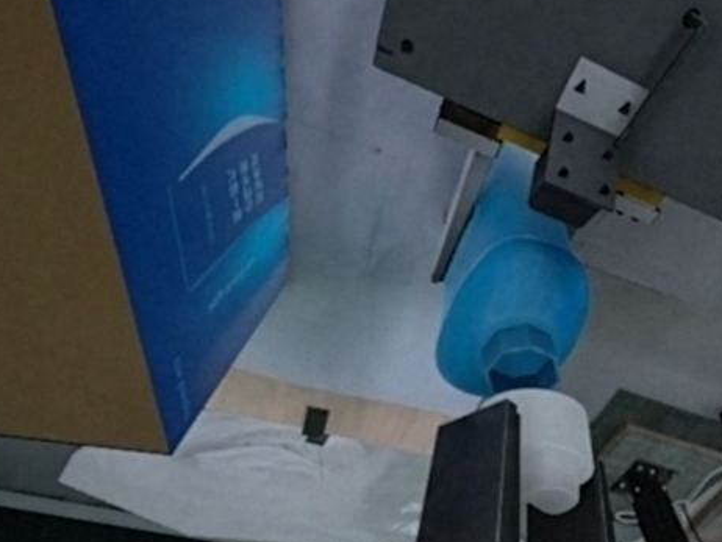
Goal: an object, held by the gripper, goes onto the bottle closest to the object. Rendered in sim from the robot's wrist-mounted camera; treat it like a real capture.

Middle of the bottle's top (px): [522, 376]
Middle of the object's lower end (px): [531, 418]
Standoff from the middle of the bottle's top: 20.9 mm
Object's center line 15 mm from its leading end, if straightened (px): [539, 460]
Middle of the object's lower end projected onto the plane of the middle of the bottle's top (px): [523, 371]

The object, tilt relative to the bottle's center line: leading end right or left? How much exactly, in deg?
8.2° right

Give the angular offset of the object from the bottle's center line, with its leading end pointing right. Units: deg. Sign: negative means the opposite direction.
8.2

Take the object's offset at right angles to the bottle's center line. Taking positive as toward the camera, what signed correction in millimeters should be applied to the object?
-2.1 mm

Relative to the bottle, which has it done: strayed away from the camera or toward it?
toward

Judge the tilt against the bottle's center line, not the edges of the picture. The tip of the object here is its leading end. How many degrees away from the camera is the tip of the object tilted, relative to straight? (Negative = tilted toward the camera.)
-12.8°

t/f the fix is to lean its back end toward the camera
true
